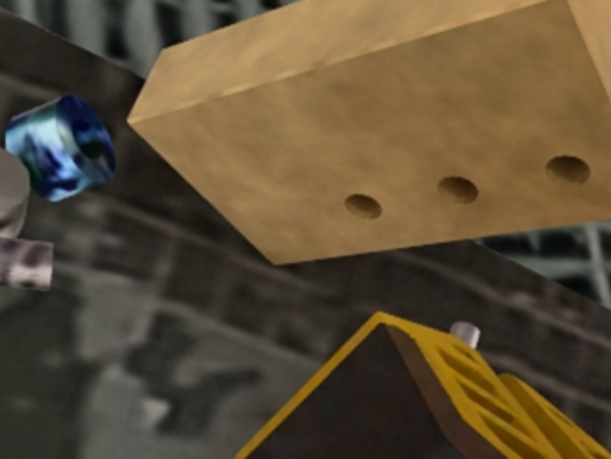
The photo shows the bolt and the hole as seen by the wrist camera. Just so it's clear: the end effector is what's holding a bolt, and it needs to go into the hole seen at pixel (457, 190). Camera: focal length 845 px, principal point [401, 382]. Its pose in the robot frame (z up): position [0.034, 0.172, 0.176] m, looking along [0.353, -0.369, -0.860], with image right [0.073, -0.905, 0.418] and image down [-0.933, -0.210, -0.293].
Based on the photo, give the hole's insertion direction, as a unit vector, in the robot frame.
[0.98, -0.19, 0.00]

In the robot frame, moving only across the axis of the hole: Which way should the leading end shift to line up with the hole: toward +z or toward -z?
+z

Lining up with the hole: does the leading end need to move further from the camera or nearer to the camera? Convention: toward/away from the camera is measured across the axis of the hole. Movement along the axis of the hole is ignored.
Nearer

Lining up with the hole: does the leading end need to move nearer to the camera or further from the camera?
Nearer

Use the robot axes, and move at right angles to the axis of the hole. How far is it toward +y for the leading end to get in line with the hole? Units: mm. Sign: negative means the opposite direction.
+10.1

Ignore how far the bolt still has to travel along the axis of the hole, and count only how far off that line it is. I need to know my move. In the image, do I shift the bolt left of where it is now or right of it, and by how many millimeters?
Left of it, 7.9 mm

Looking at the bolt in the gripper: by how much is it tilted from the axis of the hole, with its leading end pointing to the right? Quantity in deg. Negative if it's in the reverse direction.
+3

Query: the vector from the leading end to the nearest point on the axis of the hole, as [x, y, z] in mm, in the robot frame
[2.0, 10.1, 4.6]

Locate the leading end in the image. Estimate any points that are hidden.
[465, 330]

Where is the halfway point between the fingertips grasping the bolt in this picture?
[461, 381]

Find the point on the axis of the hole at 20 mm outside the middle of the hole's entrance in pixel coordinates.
[432, 279]

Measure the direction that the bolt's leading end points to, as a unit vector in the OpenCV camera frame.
[0.29, -0.84, 0.46]

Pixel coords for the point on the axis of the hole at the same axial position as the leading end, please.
[428, 297]

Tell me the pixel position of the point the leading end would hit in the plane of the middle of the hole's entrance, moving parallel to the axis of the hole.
[491, 226]
